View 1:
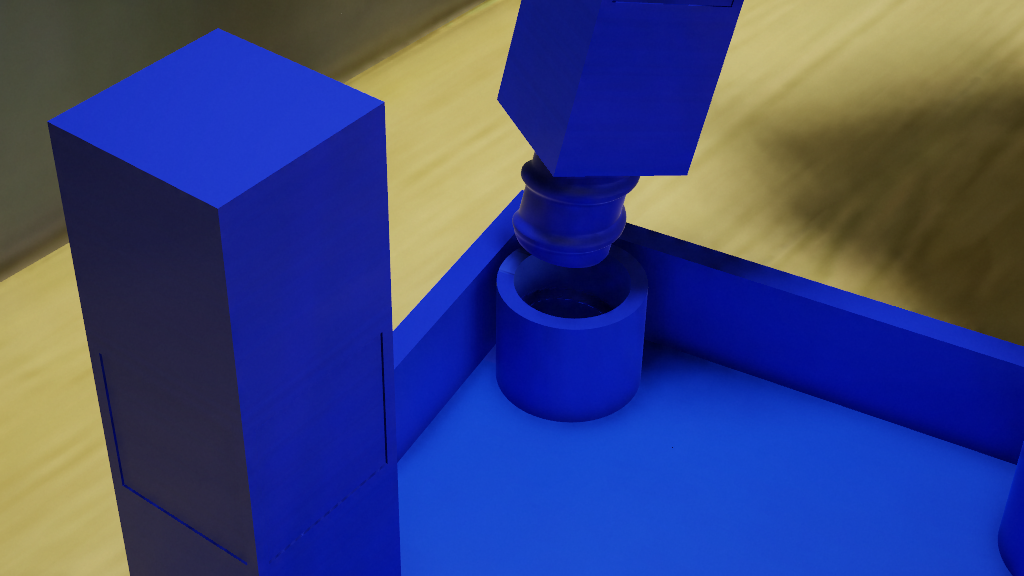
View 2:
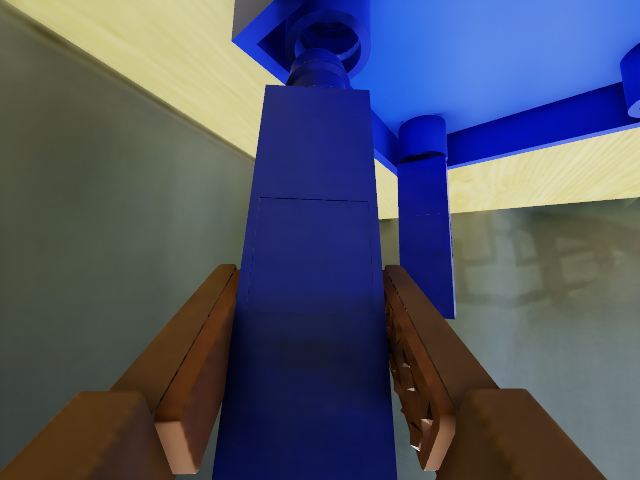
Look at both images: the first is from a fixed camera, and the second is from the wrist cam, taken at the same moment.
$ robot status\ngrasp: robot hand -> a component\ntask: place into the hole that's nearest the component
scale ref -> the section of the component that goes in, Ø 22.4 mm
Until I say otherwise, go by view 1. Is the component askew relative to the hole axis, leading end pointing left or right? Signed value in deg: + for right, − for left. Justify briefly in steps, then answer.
Leading end at (560, 241)
50 mm back along its center line: (622, 23)
If it were straight, that would be at (568, 28)
The difference has a component of 53.5 px right
At about 5.29 px/mm, that's 53.5 / 5.29 = 10.1 mm
Its back end leans asin(10.1 / 50) = 12° that way, so its leading end points left
Answer: -12
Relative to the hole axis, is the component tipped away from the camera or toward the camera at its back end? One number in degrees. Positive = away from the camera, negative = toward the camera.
6
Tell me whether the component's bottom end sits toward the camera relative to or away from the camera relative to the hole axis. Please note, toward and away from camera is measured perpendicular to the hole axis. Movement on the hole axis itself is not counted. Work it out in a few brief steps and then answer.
View 1: leading end at (560, 241), hole at (572, 281)
View 2: leading end at (317, 75), hole at (327, 53)
Let g be the gap along the axis, d the offset away from view 1's camera, and s the offset to the right in view 1
s ≈ -2.9 mm
In view 1 it looks 8.1 mm out along the axis: 0.79 g + 0.62 d = 8.1
In view 2 it looks -3.7 mm across the axis (right is positive): -0.89 d + 0.46 s = -3.7
Solving: g = 8.2 mm, d = 2.7 mm
Answer: away
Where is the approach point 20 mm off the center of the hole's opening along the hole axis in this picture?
(576, 202)
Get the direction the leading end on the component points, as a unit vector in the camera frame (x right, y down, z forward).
[-0.22, 0.82, 0.53]
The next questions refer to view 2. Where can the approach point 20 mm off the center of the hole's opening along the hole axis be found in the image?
(326, 102)
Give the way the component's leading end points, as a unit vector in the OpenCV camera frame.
[0.02, -0.93, 0.37]
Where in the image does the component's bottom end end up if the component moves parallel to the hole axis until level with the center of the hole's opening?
(318, 56)
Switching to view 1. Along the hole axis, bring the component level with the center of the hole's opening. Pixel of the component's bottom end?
(558, 272)
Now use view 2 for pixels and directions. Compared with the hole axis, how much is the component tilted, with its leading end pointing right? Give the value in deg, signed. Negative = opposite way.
0
